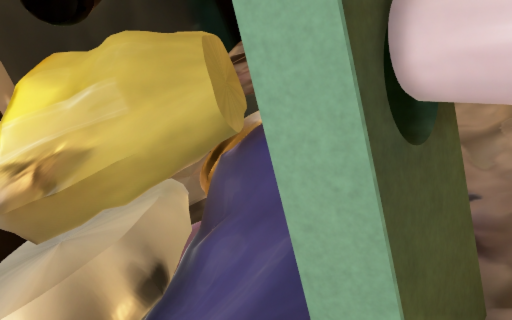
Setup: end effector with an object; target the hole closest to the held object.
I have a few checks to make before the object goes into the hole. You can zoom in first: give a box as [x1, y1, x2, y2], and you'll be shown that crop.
[242, 0, 512, 270]
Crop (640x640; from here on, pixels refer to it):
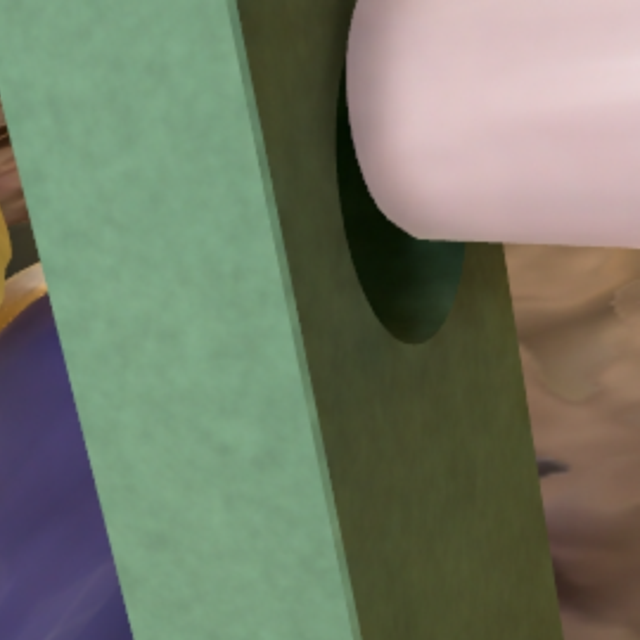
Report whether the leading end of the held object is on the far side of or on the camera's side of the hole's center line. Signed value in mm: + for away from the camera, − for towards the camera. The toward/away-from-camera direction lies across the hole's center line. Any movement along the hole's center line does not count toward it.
-1
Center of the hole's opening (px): (407, 173)
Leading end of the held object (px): (399, 100)
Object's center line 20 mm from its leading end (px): (590, 73)
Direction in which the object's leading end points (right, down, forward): [-0.81, 0.02, 0.59]
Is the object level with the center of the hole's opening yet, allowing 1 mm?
Yes
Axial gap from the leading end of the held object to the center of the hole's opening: 0 mm
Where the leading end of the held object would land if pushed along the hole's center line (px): (396, 100)
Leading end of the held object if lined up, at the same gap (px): (410, 173)
